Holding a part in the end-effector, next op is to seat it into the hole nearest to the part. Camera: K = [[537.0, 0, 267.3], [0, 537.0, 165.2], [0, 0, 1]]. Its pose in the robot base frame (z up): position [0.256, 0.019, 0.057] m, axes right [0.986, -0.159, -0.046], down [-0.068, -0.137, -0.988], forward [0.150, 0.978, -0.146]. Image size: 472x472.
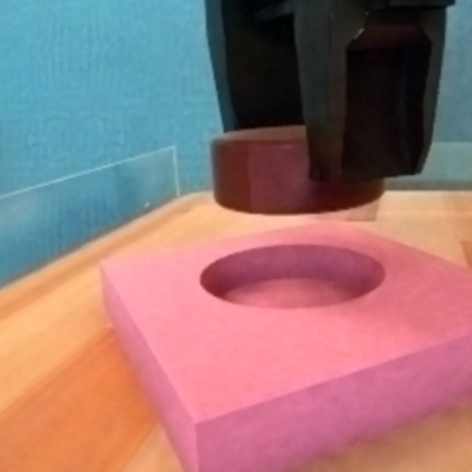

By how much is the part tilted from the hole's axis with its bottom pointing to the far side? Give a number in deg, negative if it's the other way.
-1

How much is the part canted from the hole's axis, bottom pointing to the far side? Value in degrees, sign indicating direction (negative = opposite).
-1

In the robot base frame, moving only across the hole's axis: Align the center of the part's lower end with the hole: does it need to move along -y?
yes

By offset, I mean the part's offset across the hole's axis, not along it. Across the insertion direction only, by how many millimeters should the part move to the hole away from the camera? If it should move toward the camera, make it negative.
-7.6 mm

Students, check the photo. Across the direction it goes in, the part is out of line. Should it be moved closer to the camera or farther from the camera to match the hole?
Closer

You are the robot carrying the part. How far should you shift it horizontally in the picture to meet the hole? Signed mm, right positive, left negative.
-2.4 mm

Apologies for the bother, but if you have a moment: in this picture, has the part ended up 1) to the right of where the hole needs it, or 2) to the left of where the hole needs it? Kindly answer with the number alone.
1

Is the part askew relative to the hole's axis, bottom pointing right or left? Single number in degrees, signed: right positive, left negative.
+1

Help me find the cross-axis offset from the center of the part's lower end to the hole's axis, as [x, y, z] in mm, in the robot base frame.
[-3.9, -7.0, 0.0]

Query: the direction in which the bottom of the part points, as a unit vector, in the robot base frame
[0.01, -0.01, -1.00]

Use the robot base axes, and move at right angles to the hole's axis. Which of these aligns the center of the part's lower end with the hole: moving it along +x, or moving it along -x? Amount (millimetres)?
3.9 mm -x

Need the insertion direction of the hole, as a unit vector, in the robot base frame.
[0.00, 0.00, -1.00]
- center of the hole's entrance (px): (291, 271)
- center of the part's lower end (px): (298, 197)
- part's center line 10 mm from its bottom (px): (296, 157)
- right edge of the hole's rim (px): (384, 268)
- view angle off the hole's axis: 70°
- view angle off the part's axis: 79°
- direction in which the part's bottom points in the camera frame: [0.06, 0.99, 0.14]
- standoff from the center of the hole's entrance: 16.3 mm
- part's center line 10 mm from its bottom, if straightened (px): (297, 157)
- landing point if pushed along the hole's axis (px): (301, 260)
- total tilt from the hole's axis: 1°
